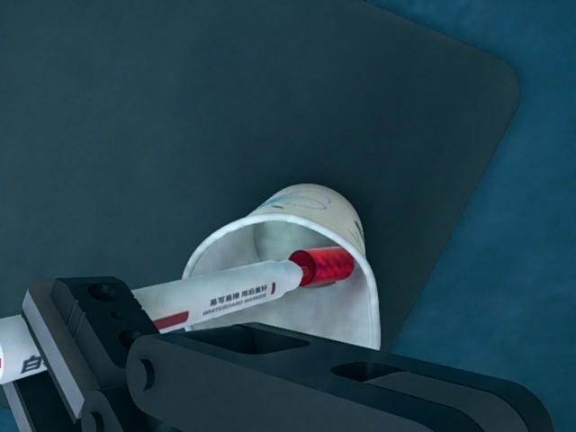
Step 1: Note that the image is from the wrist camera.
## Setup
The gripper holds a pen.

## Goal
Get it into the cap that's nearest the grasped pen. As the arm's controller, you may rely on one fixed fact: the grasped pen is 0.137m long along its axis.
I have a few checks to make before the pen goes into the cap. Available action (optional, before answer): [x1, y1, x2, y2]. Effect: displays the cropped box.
[250, 220, 360, 330]
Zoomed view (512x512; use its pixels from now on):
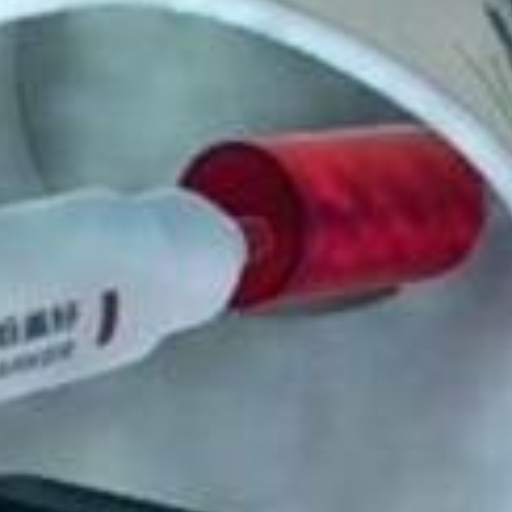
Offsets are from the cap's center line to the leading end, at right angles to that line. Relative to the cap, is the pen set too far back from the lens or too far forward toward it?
Too far forward toward the lens, 5.9 mm.
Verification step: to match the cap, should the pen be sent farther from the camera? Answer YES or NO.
YES
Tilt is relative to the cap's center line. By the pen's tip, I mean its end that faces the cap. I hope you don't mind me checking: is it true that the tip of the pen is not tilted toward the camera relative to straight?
Yes
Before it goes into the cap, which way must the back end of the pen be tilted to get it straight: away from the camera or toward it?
The back end must be tilted 4° away from the camera.
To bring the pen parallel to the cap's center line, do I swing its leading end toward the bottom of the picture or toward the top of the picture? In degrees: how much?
4° down
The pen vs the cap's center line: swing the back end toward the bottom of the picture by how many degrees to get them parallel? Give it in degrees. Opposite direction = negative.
-4
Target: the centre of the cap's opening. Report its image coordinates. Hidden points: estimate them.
(235, 225)
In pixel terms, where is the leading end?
(260, 235)
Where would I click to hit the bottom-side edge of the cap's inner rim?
(245, 298)
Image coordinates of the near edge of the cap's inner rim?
(294, 217)
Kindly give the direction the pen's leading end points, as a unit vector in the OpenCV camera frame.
[0.55, -0.05, 0.83]
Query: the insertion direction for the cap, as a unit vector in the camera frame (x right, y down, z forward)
[0.63, 0.00, 0.78]
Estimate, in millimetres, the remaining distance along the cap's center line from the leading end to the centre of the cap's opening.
4.3 mm
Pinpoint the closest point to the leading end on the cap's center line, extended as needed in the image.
(206, 228)
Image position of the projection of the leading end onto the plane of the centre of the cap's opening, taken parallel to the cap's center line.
(288, 232)
